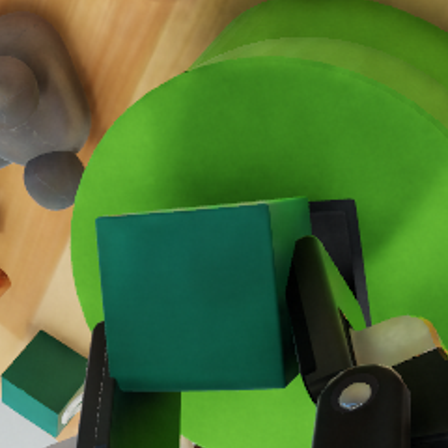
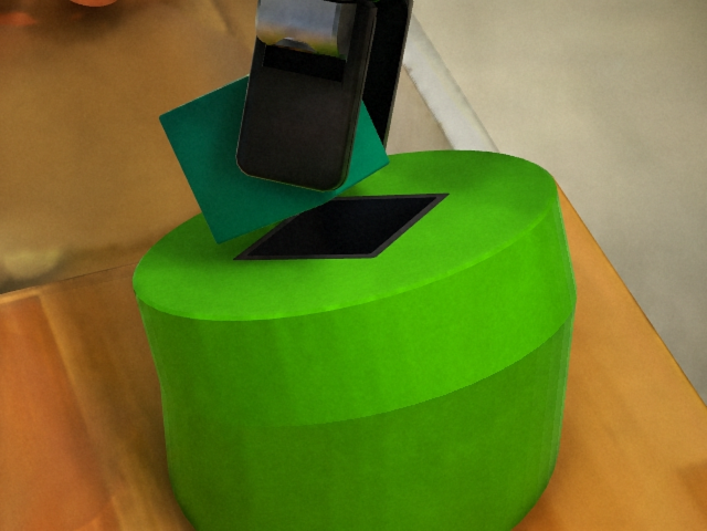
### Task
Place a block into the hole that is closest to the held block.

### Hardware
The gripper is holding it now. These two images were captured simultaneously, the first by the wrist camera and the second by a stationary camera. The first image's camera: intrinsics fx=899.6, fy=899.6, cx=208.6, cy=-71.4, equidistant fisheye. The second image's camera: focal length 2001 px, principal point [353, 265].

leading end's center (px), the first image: [239, 280]
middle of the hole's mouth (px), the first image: [278, 287]
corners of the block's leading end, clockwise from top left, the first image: [159, 209], [308, 195], [324, 351], [173, 357]
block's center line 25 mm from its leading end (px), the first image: [194, 299]
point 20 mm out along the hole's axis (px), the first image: [244, 333]
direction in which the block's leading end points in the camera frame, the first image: [0.32, 0.24, 0.92]
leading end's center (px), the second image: [304, 204]
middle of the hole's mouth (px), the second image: [342, 226]
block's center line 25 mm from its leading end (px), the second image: [254, 94]
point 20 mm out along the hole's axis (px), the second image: [320, 136]
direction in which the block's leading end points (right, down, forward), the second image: [0.41, 0.90, 0.12]
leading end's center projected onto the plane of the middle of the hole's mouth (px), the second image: [312, 235]
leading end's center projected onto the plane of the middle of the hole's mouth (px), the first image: [251, 265]
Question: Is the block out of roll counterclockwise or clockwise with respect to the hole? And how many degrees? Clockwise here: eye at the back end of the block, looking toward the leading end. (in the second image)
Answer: counterclockwise, 2 degrees
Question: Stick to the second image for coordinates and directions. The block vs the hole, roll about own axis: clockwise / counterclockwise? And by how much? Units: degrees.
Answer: counterclockwise, 2 degrees
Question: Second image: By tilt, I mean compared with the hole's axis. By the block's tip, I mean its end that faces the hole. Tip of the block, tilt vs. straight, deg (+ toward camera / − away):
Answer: 13°
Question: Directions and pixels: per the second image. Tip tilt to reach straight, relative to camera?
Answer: 13° away from the camera.
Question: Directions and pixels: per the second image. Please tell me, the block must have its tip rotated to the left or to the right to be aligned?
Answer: To the left.
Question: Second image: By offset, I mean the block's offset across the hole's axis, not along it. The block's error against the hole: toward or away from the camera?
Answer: Toward
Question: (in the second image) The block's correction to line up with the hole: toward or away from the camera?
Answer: Away
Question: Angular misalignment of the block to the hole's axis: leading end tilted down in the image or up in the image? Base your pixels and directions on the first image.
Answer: down
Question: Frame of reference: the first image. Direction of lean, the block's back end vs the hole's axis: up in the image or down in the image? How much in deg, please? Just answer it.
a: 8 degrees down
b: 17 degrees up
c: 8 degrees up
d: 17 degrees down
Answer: b
